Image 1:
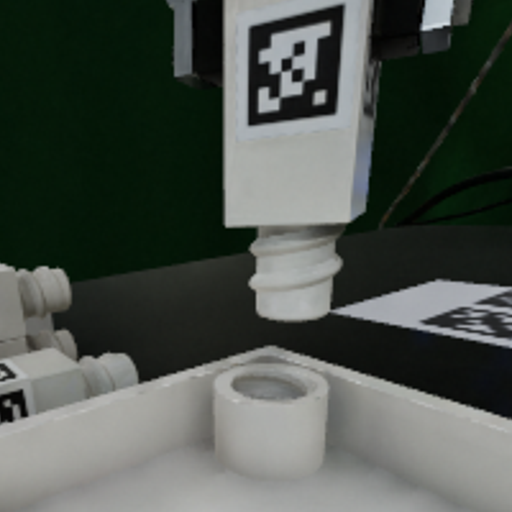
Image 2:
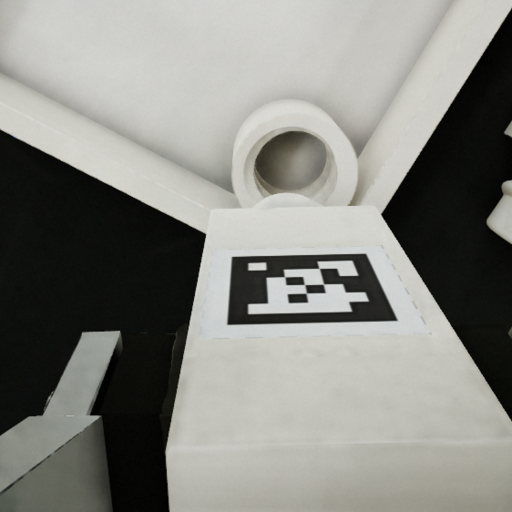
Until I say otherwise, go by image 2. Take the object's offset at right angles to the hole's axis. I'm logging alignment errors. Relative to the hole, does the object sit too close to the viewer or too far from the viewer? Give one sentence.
It sits too far from the viewer.

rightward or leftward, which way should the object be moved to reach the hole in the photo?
rightward

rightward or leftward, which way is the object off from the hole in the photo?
leftward

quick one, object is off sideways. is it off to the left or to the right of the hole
to the left
